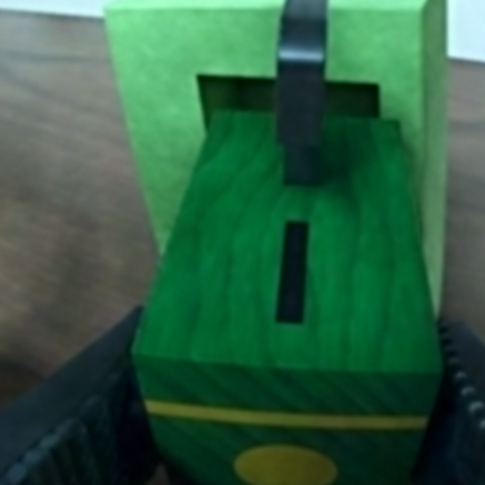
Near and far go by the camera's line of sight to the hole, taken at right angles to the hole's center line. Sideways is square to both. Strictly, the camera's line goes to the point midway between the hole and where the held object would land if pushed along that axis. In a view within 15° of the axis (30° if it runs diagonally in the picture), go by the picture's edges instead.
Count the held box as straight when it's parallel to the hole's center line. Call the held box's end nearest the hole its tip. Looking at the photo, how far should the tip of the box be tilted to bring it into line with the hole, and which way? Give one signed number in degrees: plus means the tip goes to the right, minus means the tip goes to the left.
15°

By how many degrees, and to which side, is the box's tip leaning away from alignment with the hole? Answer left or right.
15 degrees, left

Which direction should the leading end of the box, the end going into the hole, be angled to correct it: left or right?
right

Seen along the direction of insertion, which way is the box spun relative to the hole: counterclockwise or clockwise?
It's spun clockwise.

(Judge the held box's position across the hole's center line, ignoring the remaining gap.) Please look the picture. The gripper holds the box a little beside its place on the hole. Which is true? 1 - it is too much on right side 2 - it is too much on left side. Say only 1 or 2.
1

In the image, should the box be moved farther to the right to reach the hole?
No
